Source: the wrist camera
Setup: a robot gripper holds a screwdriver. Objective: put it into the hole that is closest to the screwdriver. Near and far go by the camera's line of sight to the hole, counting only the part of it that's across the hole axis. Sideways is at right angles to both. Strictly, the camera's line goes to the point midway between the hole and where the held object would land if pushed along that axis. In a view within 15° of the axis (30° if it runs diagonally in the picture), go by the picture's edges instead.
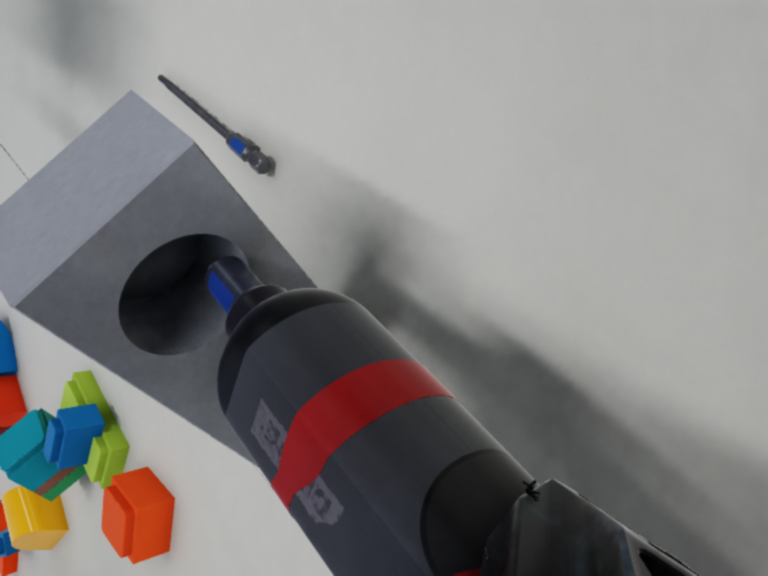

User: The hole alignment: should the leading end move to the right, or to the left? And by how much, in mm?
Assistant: 9.6 mm left

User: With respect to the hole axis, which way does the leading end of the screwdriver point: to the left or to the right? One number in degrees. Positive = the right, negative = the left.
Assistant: 3

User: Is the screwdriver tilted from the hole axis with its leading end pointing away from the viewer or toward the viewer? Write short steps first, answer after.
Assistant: If it were straight, the screwdriver would be seen about 41° from end-on
It's seen about 45° from end-on
Its rear end leans 45 - 41 = 4° away from the viewer, so its leading end points toward the viewer
Answer: Toward
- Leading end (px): (224, 273)
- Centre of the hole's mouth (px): (188, 296)
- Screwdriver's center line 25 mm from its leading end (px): (277, 338)
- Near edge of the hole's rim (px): (147, 255)
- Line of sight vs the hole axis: 41 degrees
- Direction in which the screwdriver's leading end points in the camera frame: [-0.59, -0.56, 0.58]
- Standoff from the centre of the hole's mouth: 2.0 mm
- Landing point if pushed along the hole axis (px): (220, 269)
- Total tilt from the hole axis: 5 degrees
